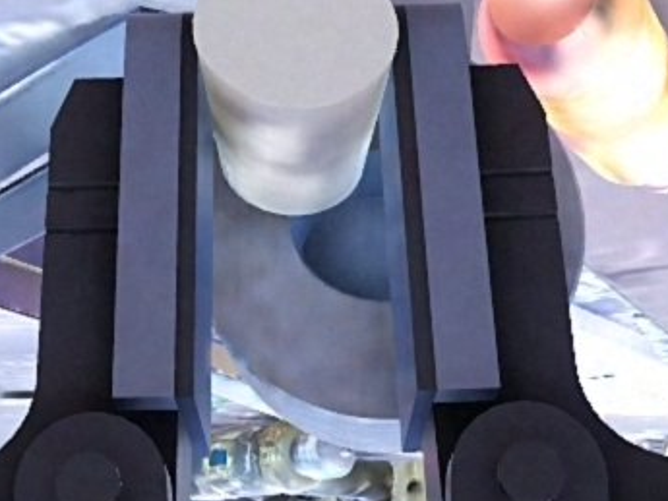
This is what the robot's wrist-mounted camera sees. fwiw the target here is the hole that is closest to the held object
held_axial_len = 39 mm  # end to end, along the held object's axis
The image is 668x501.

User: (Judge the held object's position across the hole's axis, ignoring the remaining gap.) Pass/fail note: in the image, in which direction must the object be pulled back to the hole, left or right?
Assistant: Right

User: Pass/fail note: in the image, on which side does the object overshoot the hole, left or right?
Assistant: Left

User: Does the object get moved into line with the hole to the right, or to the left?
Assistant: right

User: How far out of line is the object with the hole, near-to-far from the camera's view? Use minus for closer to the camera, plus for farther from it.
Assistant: +8.0 mm

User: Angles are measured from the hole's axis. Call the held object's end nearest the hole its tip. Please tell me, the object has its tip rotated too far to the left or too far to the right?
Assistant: Too far to the left.

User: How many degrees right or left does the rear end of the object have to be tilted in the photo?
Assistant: 4° left.

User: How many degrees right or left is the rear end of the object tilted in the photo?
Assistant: 4° right.
